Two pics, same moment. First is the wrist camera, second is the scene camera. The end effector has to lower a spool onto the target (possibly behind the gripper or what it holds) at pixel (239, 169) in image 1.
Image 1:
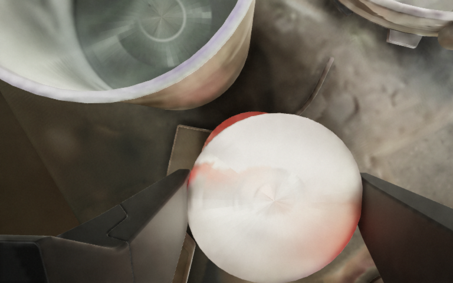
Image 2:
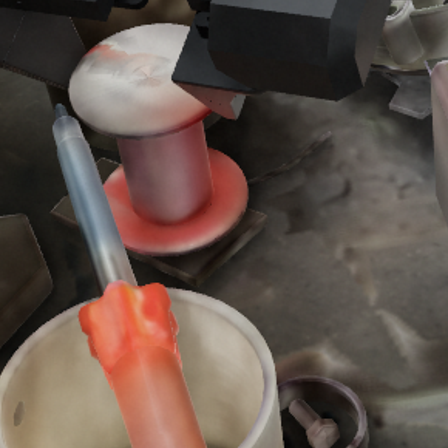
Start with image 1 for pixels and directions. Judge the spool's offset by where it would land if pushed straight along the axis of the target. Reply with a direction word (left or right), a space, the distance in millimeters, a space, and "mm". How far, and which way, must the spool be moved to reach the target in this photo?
left 7 mm

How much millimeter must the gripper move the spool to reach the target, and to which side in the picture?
7 mm to the left

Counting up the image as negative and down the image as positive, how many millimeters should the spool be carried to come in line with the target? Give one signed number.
+3 mm

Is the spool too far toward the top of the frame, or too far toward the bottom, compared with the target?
Too far toward the top

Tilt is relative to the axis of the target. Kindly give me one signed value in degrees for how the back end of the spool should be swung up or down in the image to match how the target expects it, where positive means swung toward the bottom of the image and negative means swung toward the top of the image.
-2°

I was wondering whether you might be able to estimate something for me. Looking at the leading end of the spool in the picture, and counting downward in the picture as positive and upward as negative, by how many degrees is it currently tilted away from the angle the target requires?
-2°

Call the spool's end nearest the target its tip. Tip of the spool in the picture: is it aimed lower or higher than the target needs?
higher
